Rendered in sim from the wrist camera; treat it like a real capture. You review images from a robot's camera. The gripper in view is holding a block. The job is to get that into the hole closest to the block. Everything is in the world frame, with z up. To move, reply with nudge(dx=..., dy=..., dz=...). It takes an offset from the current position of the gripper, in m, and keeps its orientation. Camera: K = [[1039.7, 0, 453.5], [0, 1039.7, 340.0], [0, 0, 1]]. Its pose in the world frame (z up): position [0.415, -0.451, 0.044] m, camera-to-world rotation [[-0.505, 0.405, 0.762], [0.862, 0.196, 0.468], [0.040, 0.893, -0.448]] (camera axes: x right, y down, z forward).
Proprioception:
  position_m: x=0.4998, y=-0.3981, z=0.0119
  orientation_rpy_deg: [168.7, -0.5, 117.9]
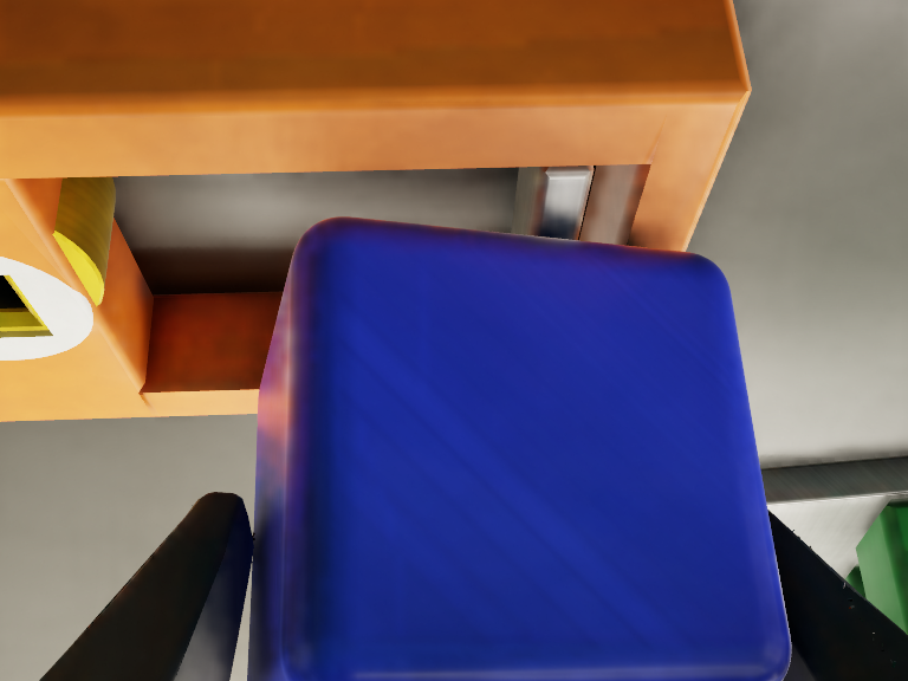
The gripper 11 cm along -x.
nudge(dx=-0.1100, dy=0.0000, dz=0.0000)
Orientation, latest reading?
[168.7, -0.5, 117.9]
